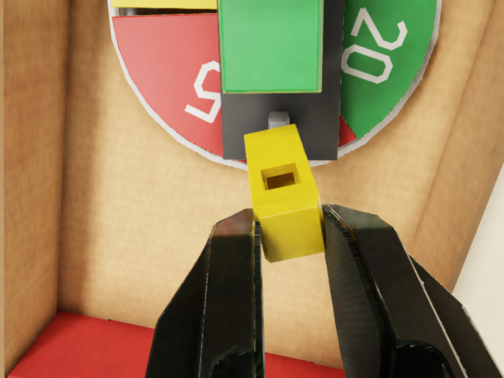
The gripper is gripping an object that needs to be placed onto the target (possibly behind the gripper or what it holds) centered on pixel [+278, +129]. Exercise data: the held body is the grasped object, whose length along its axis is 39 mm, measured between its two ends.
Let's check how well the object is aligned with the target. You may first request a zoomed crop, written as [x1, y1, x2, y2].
[200, 70, 340, 210]
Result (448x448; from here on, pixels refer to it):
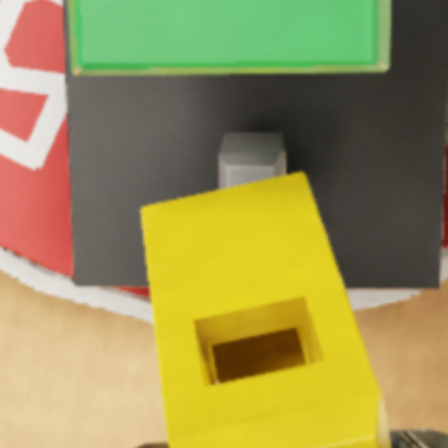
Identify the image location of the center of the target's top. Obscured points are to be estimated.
[250, 190]
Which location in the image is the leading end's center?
[237, 261]
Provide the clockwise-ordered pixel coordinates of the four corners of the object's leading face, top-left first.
[139, 205], [304, 169], [330, 313], [173, 347]
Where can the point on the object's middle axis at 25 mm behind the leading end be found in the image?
[272, 417]
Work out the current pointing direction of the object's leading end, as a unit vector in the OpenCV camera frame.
[-0.06, -0.51, 0.86]
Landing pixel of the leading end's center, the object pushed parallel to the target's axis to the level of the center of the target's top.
[248, 194]
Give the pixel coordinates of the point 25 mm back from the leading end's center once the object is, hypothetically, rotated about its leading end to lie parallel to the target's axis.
[220, 361]
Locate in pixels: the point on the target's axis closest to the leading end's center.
[240, 256]
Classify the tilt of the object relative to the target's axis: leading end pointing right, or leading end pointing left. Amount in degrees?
Left, 9 degrees
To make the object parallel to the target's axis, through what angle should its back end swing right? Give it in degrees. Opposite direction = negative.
-9
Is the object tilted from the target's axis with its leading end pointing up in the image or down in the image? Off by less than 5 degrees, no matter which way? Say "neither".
Up
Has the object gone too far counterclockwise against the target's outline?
Yes
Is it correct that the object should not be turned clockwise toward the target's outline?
No
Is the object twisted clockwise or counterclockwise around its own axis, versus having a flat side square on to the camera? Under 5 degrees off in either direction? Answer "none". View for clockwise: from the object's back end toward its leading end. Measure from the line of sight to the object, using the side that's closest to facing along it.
none
